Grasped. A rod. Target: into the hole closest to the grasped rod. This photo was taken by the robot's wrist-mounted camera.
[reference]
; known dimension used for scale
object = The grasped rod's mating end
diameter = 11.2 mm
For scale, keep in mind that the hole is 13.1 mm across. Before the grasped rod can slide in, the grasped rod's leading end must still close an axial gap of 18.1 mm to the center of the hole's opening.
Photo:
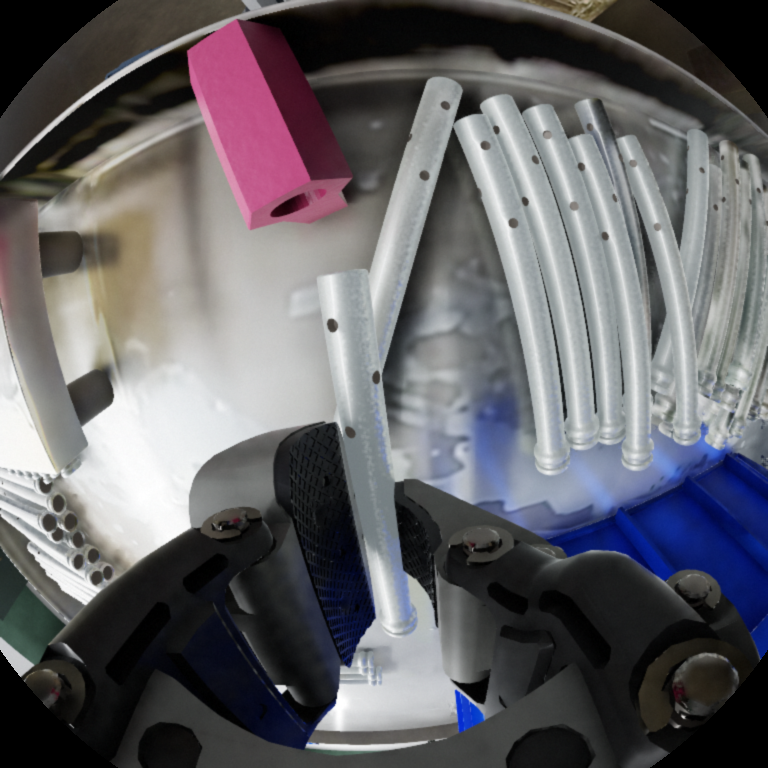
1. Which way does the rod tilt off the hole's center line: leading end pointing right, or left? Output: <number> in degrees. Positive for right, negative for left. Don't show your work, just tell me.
16
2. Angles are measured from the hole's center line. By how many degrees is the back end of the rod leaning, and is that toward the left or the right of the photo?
16°, toward the left.
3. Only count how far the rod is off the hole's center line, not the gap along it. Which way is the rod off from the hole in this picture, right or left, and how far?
Right, 3 mm
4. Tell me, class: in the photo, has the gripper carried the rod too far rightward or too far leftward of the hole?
It has carried it too far rightward.
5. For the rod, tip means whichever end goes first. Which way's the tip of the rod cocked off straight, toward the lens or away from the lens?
Away
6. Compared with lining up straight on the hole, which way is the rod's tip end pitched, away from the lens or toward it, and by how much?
Away from the lens, 3°
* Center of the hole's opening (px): (298, 203)
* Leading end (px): (342, 272)
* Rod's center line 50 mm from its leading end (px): (372, 473)
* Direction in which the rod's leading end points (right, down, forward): [-0.12, -0.95, -0.30]
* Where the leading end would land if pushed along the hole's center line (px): (309, 198)
